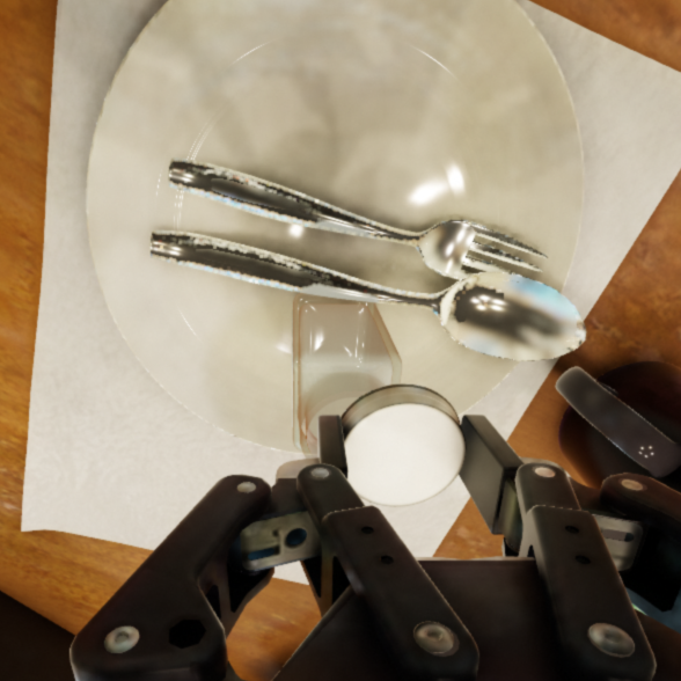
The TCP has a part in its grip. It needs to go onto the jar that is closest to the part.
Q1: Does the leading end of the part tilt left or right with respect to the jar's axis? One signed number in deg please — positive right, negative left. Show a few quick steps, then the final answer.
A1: Leading end at (396, 439)
10 mm back along its center line: (401, 456)
If it were straight, that would be at (401, 456)
The difference has a component of 0.1 px left
At about 3.09 px/mm, that's 0.1 / 3.09 = 0.0 mm
Its tail end leans asin(0.0 / 10) = 0° that way
Final answer: 0
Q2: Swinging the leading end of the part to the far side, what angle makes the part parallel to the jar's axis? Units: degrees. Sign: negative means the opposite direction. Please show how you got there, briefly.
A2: If it were straight, the part would be seen about 34° from end-on
It's seen about 34° from end-on
Its tail end leans 34 - 34 = 0°
Final answer: 0
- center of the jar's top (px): (351, 437)
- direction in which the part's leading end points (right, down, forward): [-0.01, -0.51, 0.86]
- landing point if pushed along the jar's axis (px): (393, 430)
